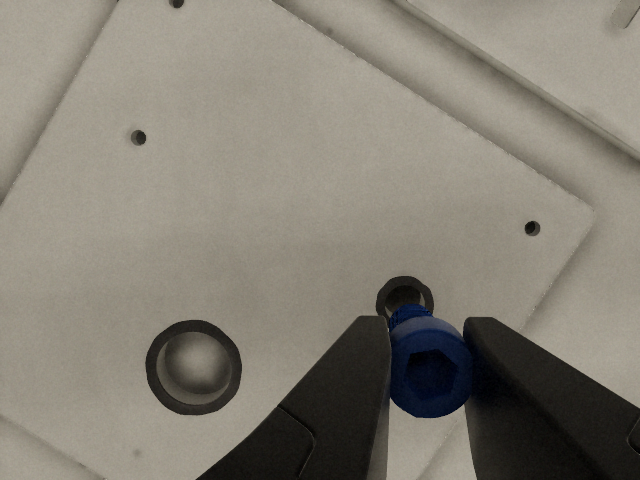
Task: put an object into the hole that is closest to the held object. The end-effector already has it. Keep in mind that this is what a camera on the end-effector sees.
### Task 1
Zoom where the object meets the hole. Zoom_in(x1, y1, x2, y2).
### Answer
zoom_in(340, 230, 500, 390)
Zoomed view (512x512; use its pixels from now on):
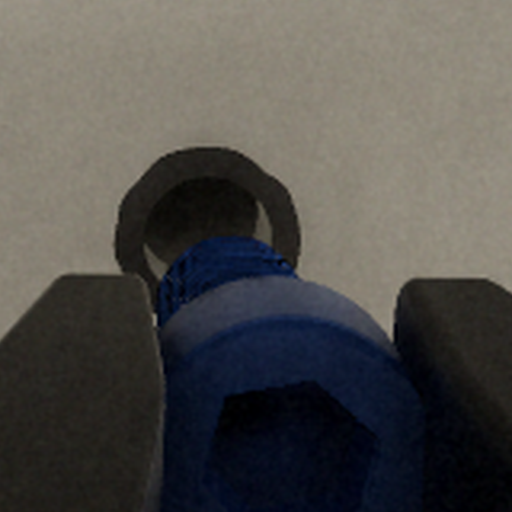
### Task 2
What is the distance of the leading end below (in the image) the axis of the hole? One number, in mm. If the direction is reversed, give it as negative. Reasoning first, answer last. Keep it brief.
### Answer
Leading end at [228, 306], hole at [207, 240]
Gap along the axis ≈ 33.7 mm
Pushed straight in, it lands at [186, 192]
Its miss has a component of 47.5 px toward the top of the picture
Scale that way ≈ 14.35 px/mm
Offset = 47.5 / 14.35 = 3.3 mm
=> -3.3
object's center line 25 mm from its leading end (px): [278, 437]
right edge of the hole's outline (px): [272, 240]
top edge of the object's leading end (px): [229, 231]
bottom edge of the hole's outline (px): [206, 303]
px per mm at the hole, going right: 14.6
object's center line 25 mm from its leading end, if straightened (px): [277, 437]
